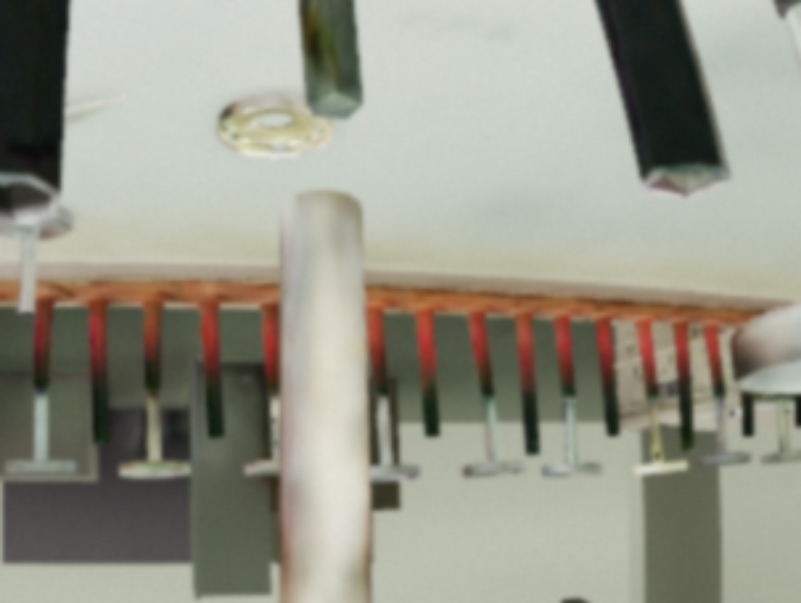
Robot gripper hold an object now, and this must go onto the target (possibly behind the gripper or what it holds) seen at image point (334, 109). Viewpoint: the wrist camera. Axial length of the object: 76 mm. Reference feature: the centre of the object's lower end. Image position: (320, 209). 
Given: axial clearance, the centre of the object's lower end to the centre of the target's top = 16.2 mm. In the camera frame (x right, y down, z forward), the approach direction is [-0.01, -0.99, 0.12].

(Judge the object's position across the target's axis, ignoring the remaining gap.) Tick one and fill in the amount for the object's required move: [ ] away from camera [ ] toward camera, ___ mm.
Toward camera, 1.4 mm

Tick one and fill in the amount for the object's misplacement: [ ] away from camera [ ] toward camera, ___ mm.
Away from camera, 1.4 mm

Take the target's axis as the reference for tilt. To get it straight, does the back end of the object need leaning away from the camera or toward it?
Away from the camera

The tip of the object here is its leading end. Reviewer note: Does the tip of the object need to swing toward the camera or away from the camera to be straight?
The tip needs to swing 8.0° toward the camera.

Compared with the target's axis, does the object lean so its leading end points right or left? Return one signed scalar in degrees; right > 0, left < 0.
0.5

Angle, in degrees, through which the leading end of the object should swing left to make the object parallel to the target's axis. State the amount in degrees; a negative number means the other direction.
0.5
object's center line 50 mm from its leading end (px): (325, 546)
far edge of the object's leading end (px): (321, 228)
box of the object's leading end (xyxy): [279, 189, 361, 228]
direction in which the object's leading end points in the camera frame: [0.00, -0.97, 0.26]
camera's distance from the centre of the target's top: 13.2 cm
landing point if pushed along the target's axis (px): (317, 114)
